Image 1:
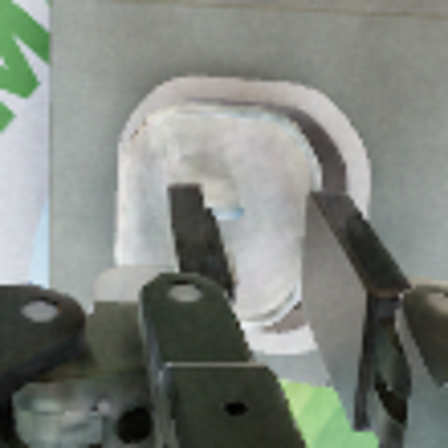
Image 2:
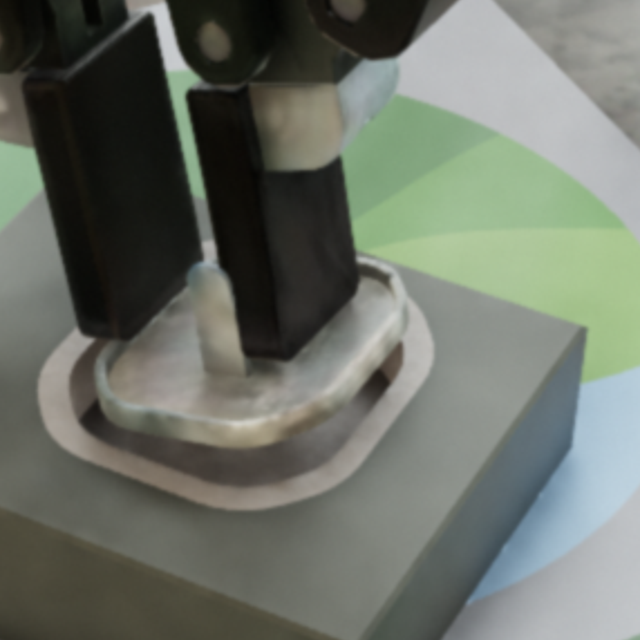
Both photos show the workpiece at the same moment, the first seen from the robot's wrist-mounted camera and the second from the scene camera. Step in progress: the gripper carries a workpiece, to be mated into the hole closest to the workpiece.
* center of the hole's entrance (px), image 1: [236, 216]
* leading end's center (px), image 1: [215, 213]
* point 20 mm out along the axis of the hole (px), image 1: [220, 257]
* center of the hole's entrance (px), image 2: [237, 366]
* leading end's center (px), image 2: [254, 354]
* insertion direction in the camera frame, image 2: [0.00, 0.76, 0.65]
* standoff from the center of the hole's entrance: 4.5 mm
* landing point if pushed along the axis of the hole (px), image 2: [253, 382]
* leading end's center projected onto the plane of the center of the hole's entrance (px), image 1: [218, 205]

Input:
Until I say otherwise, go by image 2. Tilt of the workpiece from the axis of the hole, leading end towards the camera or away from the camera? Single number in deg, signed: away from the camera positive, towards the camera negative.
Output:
-7

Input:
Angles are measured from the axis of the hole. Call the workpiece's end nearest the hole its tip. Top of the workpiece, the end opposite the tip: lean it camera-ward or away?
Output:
Camera-ward

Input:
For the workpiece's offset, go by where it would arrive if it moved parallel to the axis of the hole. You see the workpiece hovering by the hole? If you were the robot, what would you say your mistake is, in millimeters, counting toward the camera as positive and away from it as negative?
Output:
+2.9 mm

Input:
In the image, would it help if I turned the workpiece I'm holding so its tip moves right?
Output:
No

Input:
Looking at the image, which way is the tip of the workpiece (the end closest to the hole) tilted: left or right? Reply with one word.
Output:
right

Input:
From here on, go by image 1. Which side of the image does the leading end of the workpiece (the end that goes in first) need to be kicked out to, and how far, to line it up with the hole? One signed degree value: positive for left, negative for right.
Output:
-13°
